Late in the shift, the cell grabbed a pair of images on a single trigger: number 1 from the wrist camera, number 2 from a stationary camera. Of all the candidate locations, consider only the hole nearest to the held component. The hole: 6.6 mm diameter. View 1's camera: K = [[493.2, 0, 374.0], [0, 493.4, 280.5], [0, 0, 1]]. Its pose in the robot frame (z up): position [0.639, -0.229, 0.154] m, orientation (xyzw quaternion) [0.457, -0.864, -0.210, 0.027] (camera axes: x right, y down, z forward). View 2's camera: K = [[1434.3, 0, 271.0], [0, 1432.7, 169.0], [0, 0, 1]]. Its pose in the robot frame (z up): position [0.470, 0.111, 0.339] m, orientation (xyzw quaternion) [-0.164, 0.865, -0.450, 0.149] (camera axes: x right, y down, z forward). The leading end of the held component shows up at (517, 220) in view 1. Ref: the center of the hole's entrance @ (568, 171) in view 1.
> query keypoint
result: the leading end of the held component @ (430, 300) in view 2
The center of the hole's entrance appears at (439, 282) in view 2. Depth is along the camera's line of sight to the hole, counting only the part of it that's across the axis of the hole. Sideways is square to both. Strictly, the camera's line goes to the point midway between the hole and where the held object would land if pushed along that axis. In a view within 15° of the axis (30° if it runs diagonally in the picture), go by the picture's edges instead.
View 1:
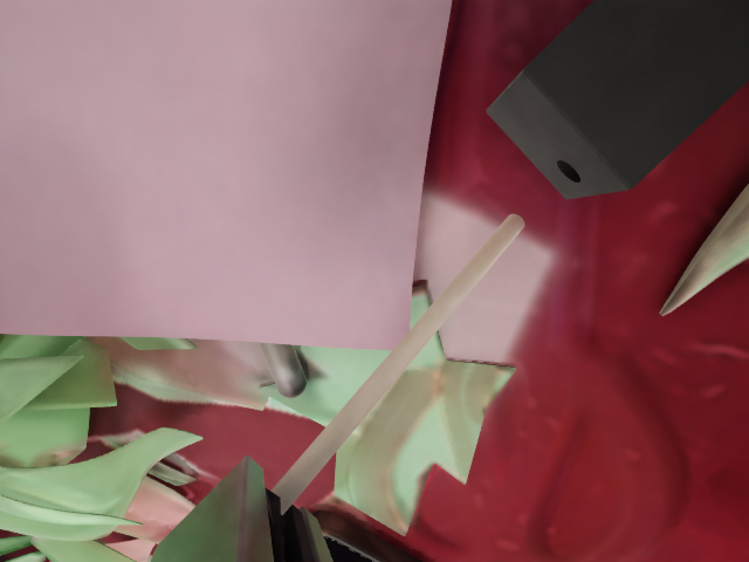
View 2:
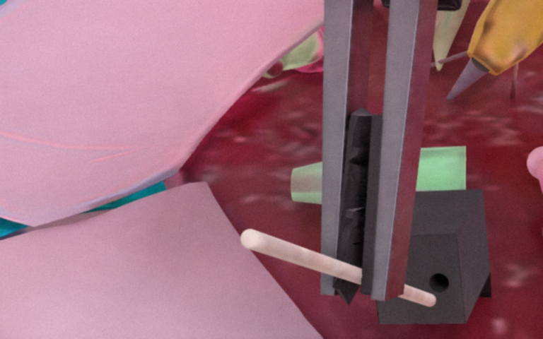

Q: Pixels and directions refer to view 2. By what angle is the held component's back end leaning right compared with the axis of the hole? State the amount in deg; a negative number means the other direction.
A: -13
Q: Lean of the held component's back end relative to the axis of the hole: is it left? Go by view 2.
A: yes
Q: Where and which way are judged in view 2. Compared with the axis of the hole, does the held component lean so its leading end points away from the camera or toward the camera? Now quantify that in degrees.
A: 22 deg away
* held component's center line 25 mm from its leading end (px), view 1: (451, 298)
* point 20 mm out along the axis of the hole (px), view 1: (501, 235)
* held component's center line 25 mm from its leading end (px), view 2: (412, 294)
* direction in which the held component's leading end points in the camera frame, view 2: [0.32, 0.16, 0.94]
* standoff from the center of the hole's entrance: 0.015 m
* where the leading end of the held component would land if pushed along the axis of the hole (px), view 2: (439, 283)
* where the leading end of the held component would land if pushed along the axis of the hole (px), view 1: (568, 172)
